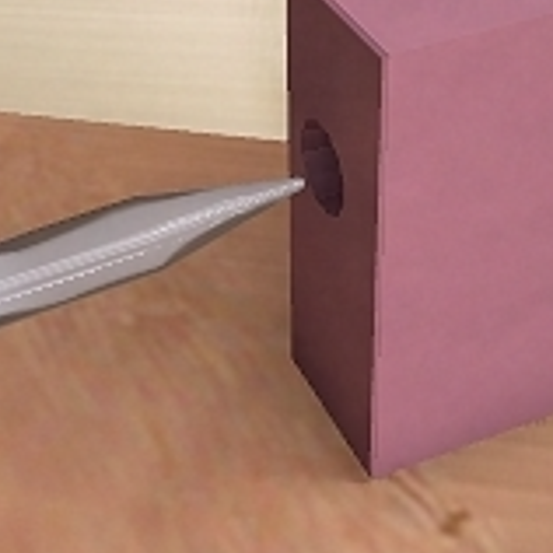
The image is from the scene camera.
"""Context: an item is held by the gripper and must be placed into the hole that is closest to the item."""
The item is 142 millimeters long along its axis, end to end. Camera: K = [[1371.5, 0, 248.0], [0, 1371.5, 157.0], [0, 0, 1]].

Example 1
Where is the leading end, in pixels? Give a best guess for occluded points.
[302, 181]
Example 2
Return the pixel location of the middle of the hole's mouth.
[322, 168]
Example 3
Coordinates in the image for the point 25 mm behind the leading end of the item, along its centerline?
[61, 263]
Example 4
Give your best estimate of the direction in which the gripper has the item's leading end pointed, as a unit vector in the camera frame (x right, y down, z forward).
[0.95, -0.32, 0.07]
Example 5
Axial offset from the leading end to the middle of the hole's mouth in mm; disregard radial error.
4.7 mm
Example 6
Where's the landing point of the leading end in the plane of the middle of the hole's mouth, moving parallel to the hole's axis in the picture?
[345, 169]
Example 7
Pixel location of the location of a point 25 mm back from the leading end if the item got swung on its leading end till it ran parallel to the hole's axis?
[60, 250]
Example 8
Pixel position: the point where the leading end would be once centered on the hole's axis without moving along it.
[281, 179]
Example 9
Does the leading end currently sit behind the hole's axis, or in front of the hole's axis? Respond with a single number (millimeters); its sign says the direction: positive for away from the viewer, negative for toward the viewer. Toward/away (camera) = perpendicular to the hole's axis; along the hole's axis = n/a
-6.3
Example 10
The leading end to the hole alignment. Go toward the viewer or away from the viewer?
Away
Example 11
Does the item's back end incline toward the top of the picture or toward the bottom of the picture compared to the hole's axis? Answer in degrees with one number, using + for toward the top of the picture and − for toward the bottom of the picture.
-3
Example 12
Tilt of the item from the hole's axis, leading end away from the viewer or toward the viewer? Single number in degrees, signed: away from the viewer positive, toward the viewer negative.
-14
